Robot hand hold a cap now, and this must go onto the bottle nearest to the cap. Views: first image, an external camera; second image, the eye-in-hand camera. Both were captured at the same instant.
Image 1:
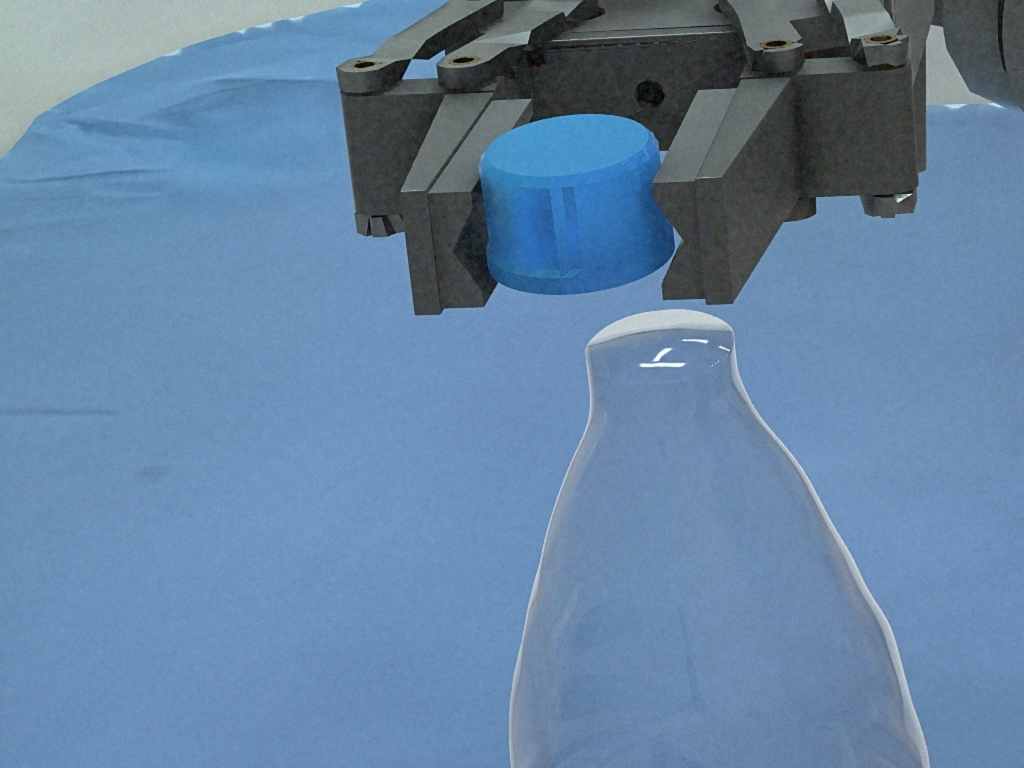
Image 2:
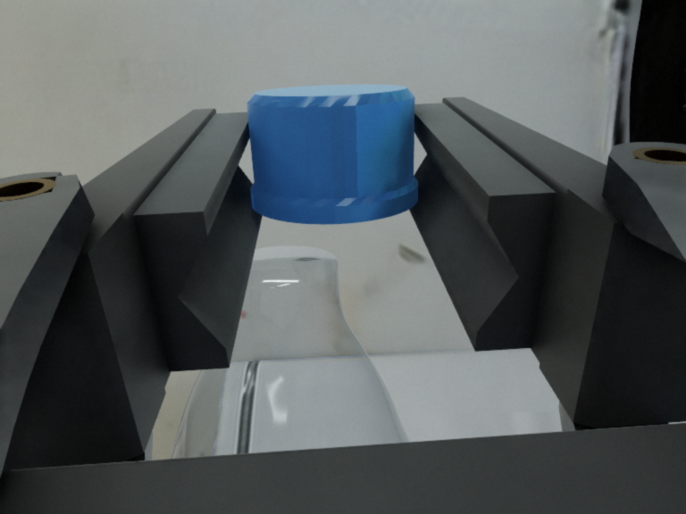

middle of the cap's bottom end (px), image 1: (581, 255)
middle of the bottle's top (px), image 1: (659, 344)
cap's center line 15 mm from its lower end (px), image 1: (571, 176)
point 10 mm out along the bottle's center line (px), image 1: (652, 293)
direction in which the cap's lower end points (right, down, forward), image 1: [0.13, 0.90, 0.42]
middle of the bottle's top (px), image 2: (277, 263)
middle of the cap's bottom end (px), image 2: (334, 199)
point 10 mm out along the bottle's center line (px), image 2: (274, 218)
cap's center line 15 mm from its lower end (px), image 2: (331, 122)
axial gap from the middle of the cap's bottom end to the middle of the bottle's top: 14.9 mm
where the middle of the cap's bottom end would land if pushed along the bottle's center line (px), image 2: (337, 269)
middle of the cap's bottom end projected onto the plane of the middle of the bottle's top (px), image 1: (592, 331)
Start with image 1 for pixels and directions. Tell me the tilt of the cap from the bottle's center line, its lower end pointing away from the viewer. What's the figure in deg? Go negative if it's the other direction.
-3
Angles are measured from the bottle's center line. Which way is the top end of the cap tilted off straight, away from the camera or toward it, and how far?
Away from the camera, 3 degrees
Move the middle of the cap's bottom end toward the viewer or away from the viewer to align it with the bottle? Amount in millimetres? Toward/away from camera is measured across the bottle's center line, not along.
toward, 8.4 mm
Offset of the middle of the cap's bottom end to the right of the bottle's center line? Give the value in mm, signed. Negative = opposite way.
-11.3
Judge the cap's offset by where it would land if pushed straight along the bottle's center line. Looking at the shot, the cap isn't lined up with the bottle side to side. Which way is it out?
Left
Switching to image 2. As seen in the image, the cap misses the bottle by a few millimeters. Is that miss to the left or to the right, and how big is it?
To the right, 12.6 mm
